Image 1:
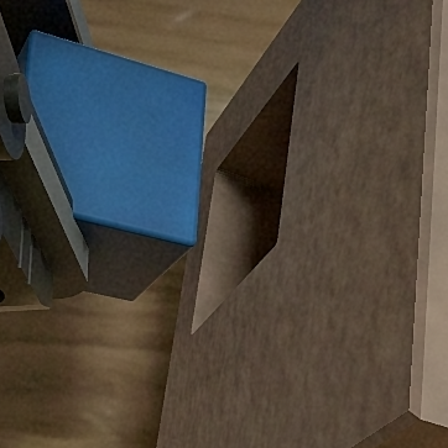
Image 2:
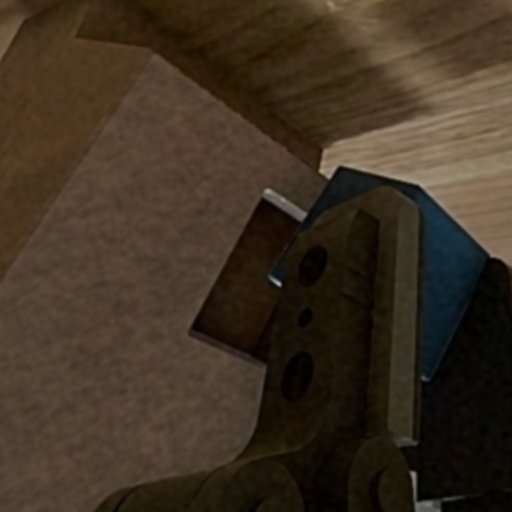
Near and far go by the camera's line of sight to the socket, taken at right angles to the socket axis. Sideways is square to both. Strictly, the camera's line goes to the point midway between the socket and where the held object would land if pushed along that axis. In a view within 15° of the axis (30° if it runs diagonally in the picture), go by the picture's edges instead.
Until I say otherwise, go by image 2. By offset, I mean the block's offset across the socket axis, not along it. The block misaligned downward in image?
No
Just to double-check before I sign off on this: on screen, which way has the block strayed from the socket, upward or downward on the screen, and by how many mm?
Upward, 11 mm
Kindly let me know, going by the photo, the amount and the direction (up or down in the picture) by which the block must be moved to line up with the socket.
Down, 11 mm
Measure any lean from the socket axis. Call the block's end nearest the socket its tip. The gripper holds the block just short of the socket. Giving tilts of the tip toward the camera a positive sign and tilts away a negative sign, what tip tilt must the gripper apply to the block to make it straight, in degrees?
+7°
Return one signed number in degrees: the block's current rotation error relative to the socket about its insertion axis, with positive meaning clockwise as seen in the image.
6
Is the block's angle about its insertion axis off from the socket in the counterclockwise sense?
No.
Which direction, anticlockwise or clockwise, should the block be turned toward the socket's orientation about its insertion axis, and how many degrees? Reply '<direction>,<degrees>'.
anticlockwise,6
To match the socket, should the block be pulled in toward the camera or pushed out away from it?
Pulled in
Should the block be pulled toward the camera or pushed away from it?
pulled
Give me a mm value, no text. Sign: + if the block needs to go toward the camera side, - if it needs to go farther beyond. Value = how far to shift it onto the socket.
6
